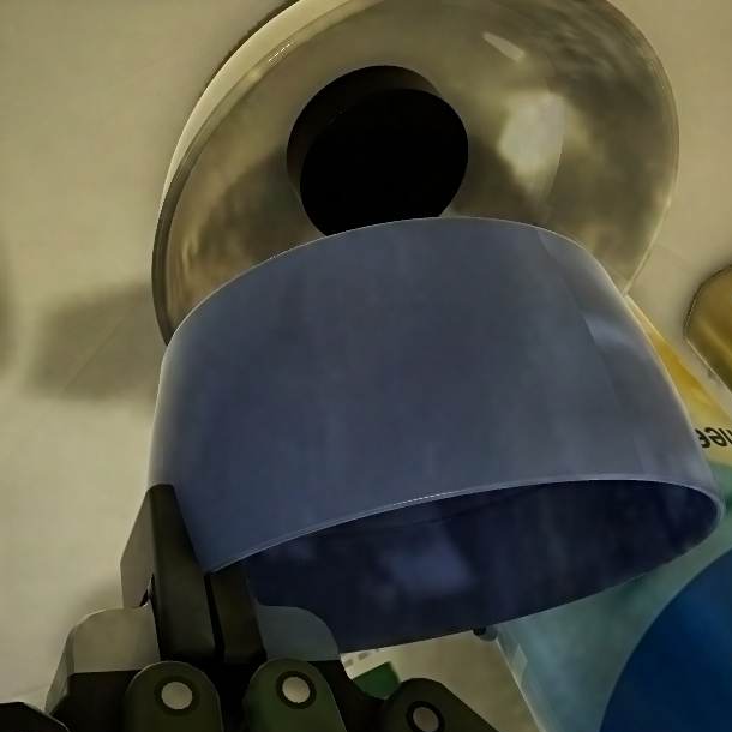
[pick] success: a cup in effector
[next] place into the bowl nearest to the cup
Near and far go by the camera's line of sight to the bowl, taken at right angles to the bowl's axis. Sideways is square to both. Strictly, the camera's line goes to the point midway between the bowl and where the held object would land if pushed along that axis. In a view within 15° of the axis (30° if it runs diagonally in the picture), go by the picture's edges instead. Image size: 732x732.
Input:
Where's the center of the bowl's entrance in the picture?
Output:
(434, 256)

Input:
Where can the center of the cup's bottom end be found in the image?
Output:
(389, 350)

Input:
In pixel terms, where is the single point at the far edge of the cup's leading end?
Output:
(453, 420)

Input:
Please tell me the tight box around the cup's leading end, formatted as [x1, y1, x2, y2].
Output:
[162, 211, 608, 442]

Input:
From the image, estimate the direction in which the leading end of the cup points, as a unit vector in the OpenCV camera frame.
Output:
[-0.19, -0.88, 0.44]

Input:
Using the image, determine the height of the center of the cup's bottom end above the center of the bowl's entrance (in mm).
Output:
36.8 mm

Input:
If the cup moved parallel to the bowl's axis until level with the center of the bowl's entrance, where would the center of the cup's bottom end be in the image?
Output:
(335, 249)

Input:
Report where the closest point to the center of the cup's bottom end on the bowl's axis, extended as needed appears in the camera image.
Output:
(496, 350)

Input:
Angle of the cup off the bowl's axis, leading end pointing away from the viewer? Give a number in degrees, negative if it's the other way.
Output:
-12.4

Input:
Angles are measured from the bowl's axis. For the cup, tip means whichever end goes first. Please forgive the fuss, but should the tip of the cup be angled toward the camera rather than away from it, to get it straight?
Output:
No

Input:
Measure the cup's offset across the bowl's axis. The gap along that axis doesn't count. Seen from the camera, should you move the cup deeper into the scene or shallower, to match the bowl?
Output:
Deeper

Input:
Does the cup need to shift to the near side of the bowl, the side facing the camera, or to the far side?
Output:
far

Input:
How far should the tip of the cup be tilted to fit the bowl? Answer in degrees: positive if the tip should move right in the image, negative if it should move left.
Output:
-15.1°

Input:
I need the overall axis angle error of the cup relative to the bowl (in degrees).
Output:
19.5°
